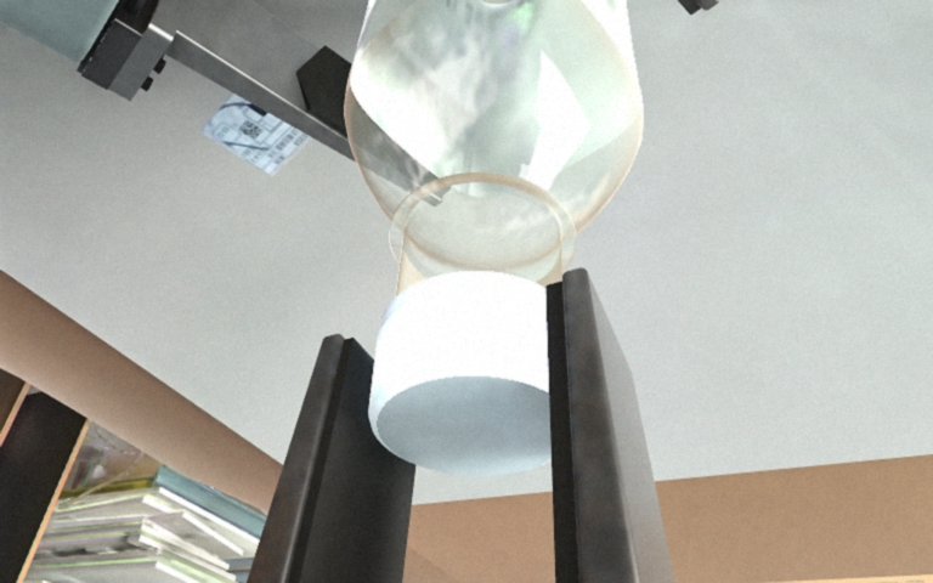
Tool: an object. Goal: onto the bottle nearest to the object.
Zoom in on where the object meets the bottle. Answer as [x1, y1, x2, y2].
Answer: [330, 200, 630, 500]
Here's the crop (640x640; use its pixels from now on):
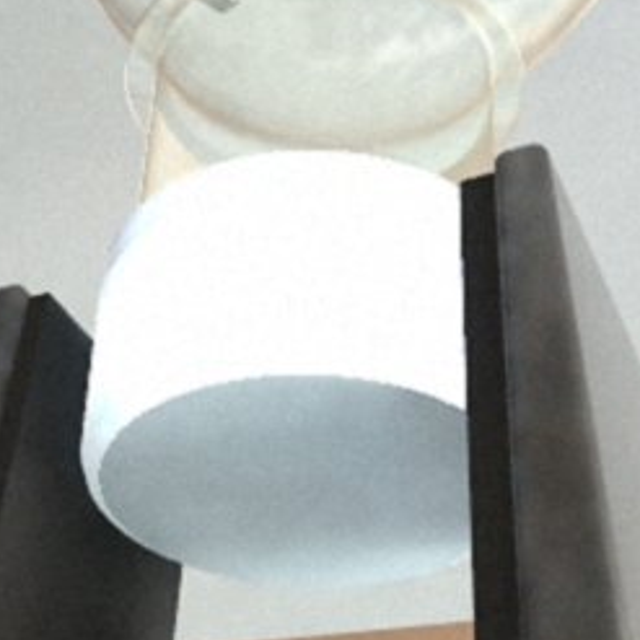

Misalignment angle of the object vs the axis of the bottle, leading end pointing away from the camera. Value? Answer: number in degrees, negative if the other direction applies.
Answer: 3

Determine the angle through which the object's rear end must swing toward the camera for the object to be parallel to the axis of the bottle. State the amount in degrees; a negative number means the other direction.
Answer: -3
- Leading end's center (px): x=314, y=289
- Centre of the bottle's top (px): x=314, y=257
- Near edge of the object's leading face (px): x=321, y=149
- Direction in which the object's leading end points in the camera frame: [0.03, -0.76, 0.65]
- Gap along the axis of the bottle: 3 mm
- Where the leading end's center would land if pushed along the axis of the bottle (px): x=315, y=258
